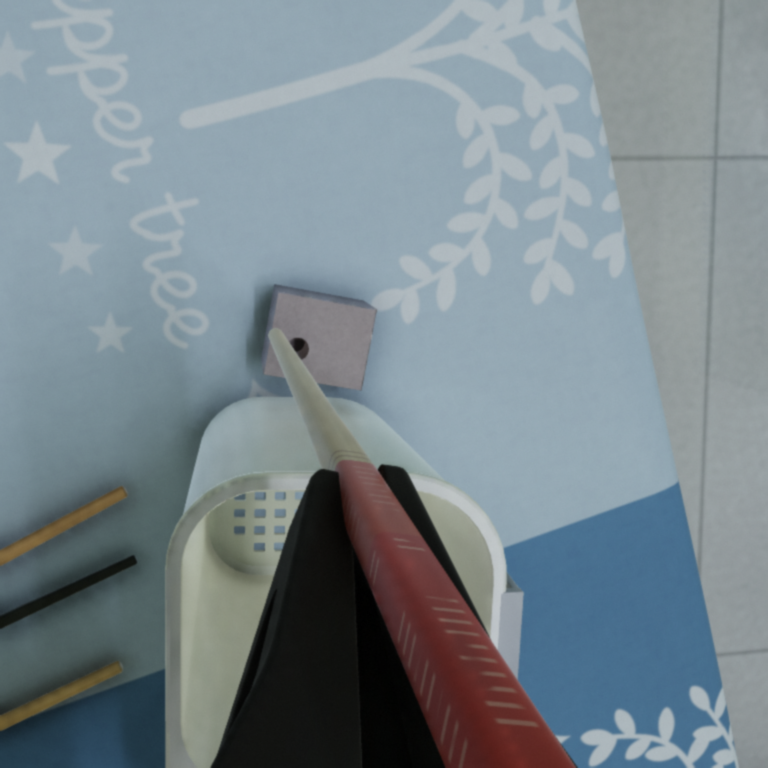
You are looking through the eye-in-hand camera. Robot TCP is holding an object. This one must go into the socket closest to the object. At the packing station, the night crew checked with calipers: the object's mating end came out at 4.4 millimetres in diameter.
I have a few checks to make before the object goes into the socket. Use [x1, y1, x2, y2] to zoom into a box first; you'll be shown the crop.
[240, 280, 350, 390]
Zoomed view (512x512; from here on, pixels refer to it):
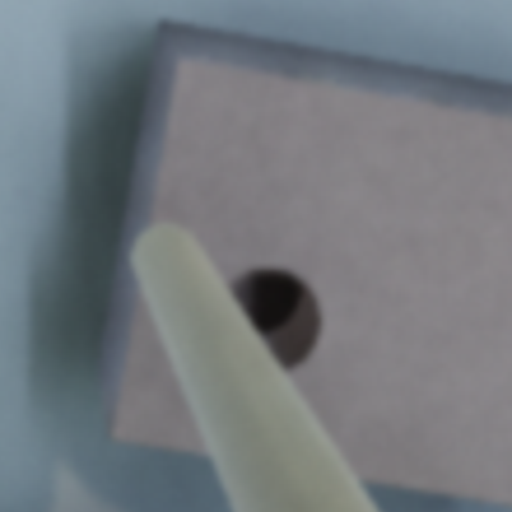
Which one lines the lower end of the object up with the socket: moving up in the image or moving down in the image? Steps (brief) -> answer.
Leading end at (165, 256), socket at (267, 321)
Gap along the axis ≈ 10.0 mm
Pushed straight in, it lands at (159, 237)
Its miss has a component of 86.1 px up in the image
Scale that way ≈ 15.49 px/mm
Offset = 86.1 / 15.49 = 5.6 mm
=> Down
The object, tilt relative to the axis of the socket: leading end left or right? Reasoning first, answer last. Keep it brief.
Leading end at (165, 256)
50 mm back along its center line: (230, 378)
If it were straight, that would be at (201, 377)
The difference has a component of 28.7 px right
At about 19.94 px/mm, that's 28.7 / 19.94 = 1.4 mm
Its tail end leans asin(1.4 / 50) = 2° that way, so its leading end points left
=> Left
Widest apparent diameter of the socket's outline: 108 px
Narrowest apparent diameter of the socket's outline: 105 px
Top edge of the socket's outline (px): (266, 268)
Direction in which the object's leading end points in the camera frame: [-0.18, -0.17, 0.97]
